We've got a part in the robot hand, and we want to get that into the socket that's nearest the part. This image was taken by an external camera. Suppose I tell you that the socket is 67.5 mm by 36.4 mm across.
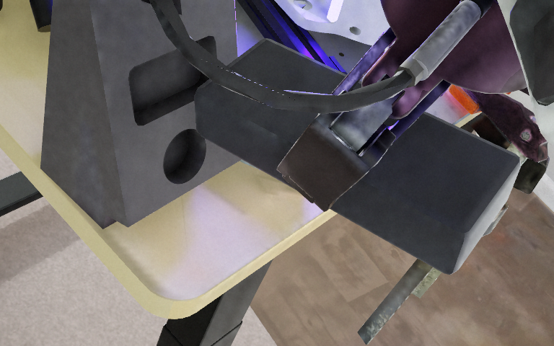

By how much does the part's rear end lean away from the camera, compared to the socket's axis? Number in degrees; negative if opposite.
+10

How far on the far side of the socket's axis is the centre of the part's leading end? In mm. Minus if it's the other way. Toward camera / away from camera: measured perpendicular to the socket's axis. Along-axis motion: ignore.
+7.4

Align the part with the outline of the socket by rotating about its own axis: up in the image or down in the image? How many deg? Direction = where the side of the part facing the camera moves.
9 degrees up

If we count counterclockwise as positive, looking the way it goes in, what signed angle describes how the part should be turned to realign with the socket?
-9°

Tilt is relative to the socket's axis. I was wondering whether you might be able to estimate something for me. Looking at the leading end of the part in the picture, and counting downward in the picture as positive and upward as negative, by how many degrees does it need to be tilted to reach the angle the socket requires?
+7°

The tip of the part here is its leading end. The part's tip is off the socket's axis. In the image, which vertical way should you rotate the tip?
Down

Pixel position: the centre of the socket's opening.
(176, 79)

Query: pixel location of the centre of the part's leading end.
(229, 83)

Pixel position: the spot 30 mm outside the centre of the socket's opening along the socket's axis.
(213, 93)

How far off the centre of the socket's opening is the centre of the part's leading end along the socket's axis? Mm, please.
32.6 mm

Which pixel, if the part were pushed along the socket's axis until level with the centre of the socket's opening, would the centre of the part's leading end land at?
(189, 69)

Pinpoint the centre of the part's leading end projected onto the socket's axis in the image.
(216, 94)
